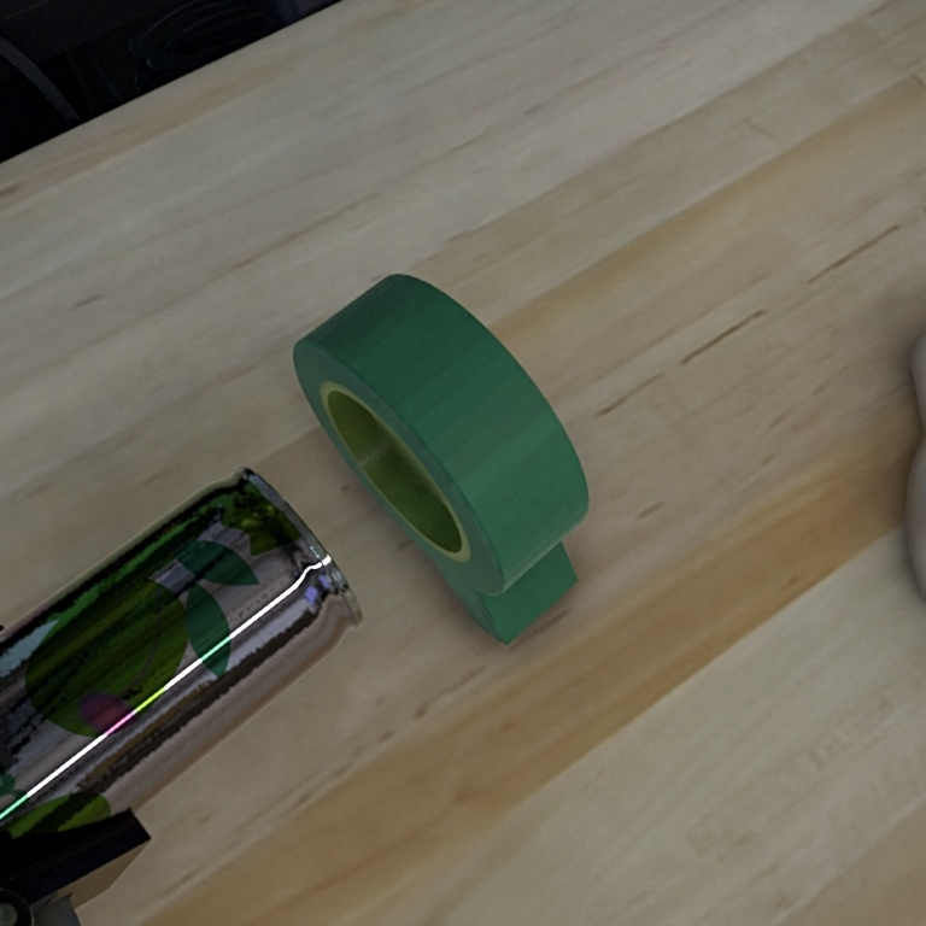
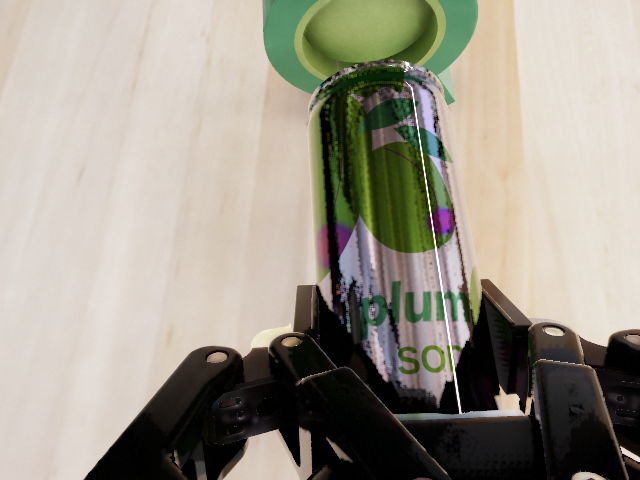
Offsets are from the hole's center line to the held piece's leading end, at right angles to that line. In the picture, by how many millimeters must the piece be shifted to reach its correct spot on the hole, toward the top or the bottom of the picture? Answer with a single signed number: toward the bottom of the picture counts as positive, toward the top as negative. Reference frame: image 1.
+1 mm

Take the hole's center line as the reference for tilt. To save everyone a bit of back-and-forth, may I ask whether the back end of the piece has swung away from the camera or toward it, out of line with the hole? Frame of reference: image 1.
Toward
